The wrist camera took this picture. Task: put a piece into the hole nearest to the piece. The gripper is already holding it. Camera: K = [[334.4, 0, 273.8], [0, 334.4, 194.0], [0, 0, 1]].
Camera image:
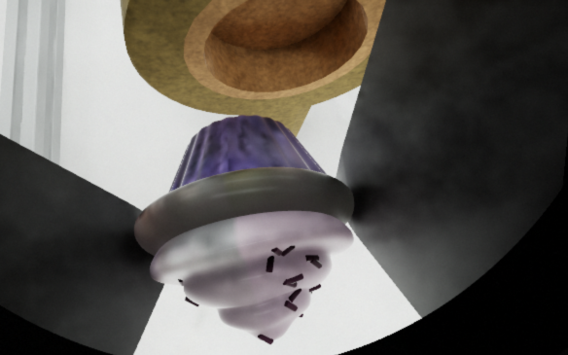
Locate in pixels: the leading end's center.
(240, 143)
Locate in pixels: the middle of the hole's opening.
(285, 51)
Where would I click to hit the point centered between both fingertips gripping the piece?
(249, 216)
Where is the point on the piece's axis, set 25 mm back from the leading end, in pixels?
(253, 225)
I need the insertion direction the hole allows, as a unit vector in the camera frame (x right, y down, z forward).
[-0.17, -0.97, 0.18]
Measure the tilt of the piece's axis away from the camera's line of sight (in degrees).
59.1
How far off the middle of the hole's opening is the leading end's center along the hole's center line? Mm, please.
19 mm
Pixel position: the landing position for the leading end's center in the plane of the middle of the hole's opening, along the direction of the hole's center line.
(230, 83)
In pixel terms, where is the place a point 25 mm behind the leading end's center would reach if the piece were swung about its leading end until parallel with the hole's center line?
(254, 229)
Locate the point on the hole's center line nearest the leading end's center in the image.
(299, 117)
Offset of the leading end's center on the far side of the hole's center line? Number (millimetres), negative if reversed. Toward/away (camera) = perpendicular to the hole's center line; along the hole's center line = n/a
11
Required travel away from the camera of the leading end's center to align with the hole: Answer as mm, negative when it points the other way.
-11
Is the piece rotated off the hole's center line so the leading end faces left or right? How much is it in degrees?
1.1° left
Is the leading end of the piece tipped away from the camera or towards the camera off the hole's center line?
Away
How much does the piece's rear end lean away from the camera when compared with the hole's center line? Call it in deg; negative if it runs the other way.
-11.1
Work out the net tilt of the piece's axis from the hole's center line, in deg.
11.2
